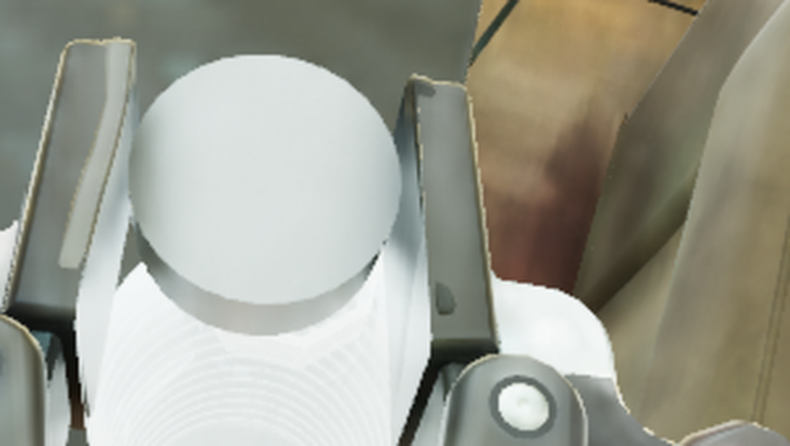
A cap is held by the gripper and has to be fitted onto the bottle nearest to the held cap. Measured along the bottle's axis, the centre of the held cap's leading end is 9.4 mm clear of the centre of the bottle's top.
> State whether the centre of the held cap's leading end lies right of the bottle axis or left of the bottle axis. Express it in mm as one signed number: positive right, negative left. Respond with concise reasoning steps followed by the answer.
Bottom at [260, 216], bottle at [290, 255]
Gap along the axis ≈ 9.4 mm
Pushed straight on, it lands at [255, 248]
Its miss has a component of 35.1 px left
Scale that way ≈ 7.95 px/mm
Offset = 35.1 / 7.95 = 4.4 mm
=> -4.4
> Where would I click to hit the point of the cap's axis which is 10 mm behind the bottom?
[265, 181]
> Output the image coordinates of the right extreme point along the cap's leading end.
[382, 238]
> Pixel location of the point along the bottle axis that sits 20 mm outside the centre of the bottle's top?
[305, 182]
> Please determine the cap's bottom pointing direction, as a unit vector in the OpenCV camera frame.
[-0.14, 0.35, 0.93]
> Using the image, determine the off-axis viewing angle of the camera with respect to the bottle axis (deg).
24°
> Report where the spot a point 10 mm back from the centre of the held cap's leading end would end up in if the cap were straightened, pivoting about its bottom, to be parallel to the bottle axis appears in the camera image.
[265, 176]
